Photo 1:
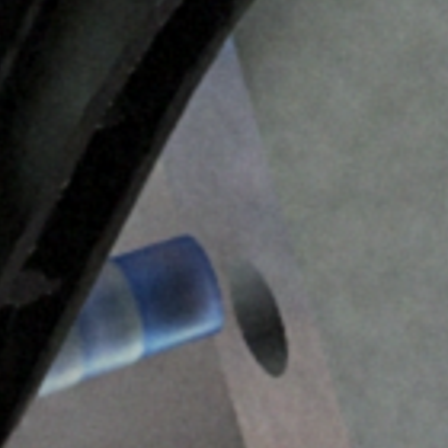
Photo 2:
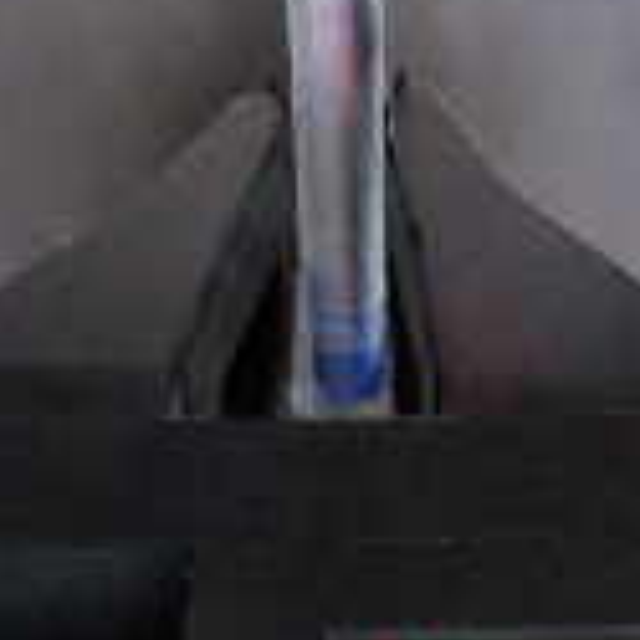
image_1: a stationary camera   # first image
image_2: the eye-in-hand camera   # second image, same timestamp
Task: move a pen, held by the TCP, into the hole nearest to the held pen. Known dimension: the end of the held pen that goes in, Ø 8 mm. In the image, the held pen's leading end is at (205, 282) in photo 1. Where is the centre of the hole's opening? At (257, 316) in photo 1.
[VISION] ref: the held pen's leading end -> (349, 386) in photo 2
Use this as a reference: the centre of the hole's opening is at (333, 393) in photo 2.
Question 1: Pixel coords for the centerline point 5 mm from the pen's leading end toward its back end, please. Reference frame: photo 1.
(143, 302)
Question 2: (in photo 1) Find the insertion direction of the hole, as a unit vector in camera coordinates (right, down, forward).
[0.89, -0.30, 0.35]
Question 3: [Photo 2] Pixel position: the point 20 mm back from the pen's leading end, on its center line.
(342, 222)
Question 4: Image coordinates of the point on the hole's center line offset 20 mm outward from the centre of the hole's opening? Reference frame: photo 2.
(326, 230)
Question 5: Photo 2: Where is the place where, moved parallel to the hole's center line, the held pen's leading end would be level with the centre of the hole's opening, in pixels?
(350, 410)
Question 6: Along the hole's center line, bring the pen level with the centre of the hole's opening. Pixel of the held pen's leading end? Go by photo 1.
(243, 269)
